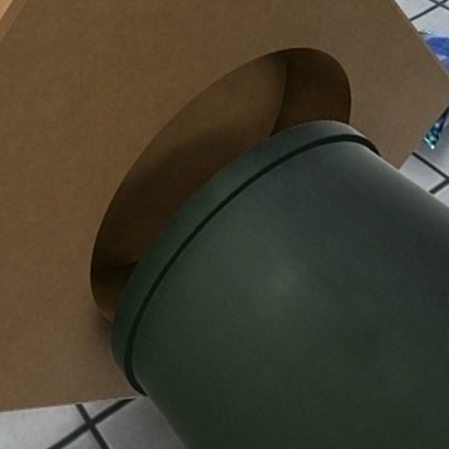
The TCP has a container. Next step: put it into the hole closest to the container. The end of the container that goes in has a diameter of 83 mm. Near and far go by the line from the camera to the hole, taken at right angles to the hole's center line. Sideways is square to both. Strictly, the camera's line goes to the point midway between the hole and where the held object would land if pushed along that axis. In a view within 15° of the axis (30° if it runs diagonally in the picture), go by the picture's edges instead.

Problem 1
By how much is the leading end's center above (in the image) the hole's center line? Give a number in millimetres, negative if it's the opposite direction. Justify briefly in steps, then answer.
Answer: Leading end at [248, 258], hole at [233, 198]
Gap along the axis ≈ 9.7 mm
Pushed straight in, it lands at [222, 234]
Its miss has a component of 32.8 px toward the bottom of the picture
Scale that way ≈ 3.9 px/mm
Offset = 32.8 / 3.9 = 8.4 mm
Answer: -8.4
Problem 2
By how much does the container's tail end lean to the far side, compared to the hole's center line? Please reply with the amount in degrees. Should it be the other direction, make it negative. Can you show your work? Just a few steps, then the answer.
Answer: If it were straight, the container would be seen about 67° from end-on
It's seen about 66° from end-on
Its tail end leans 67 - 66 = 1° to the near side, so its leading end points to the far side
Answer: -1
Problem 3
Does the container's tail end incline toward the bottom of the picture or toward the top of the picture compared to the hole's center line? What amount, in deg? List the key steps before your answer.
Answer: Leading end at [248, 258]
50 mm back along its center line: [413, 423]
If it were straight, that would be at [417, 419]
The difference has a component of 5.5 px toward the bottom of the picture
At about 4.9 px/mm, that's 5.5 / 4.9 = 1.1 mm
Its tail end leans asin(1.1 / 50) = 1° that way, so its leading end points toward the top of the picture
Answer: 1 degree down
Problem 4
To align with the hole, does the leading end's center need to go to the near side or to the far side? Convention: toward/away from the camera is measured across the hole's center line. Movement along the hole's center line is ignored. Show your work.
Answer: Leading end at [248, 258], hole at [233, 198]
Gap along the axis ≈ 9.7 mm
Pushed straight in, it lands at [222, 234]
Its miss has a component of 16.0 px to the far side
Scale that way ≈ 1.81 px/mm
Offset = 16.0 / 1.81 = 8.8 mm
Answer: near side
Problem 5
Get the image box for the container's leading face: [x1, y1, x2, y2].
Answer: [110, 120, 364, 379]
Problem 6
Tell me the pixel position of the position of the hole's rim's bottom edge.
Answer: [118, 325]
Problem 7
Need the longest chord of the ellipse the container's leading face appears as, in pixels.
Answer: 335
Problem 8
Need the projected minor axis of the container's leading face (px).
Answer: 142
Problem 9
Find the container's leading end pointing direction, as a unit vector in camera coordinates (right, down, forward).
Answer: [-0.56, -0.52, 0.64]
